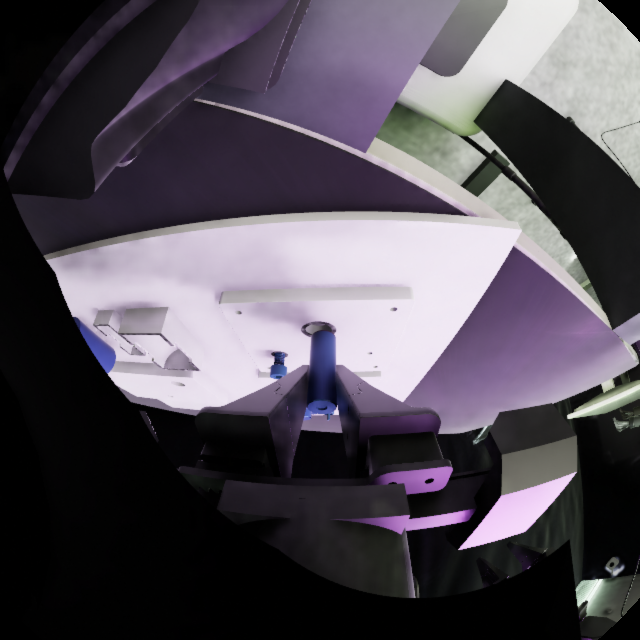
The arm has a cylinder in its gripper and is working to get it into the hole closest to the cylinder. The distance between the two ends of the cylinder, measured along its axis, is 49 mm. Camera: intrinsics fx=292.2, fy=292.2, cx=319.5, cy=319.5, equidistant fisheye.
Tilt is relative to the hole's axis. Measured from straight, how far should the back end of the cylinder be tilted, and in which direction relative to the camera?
16°, away from the camera
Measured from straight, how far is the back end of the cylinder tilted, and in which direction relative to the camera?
16°, toward the camera
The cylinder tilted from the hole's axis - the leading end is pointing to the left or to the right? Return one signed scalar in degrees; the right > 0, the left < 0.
1
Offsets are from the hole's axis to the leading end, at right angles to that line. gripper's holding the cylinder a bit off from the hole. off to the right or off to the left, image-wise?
to the right
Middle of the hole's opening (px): (318, 330)
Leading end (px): (323, 338)
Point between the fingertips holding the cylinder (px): (324, 370)
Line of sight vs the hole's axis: 62°
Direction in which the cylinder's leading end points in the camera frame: [0.03, -0.69, 0.72]
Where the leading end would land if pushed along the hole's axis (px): (323, 330)
